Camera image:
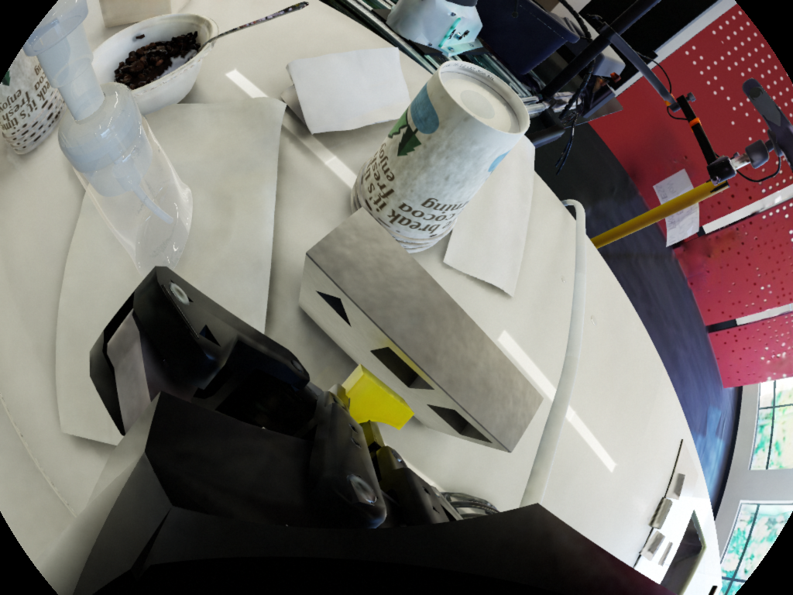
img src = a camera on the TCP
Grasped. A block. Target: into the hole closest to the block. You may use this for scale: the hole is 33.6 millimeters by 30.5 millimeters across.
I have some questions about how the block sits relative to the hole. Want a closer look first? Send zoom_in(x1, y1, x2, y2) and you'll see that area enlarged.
zoom_in(330, 310, 460, 440)
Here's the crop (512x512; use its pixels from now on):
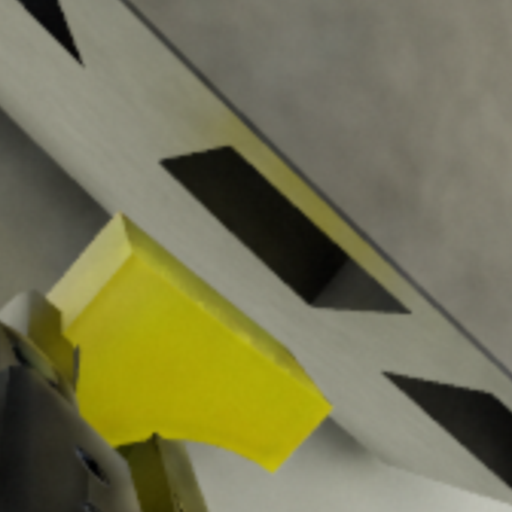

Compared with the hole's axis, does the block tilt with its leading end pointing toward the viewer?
yes

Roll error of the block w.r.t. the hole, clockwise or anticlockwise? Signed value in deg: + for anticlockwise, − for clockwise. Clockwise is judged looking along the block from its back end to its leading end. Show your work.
Across its leading end, its midline runs from (127, 223) to (310, 371)
Matched to the hole, that would run from (127, 223) to (309, 370)
So it's rolled about 1° anticlockwise
So: 1

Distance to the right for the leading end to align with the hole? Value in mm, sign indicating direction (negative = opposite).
-0.1

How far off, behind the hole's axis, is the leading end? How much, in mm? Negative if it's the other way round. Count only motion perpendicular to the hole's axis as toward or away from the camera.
-2.0
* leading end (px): (220, 299)
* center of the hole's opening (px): (275, 233)
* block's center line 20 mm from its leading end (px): (115, 418)
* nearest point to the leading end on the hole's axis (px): (217, 301)
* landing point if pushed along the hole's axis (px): (279, 231)
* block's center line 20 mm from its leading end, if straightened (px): (112, 421)
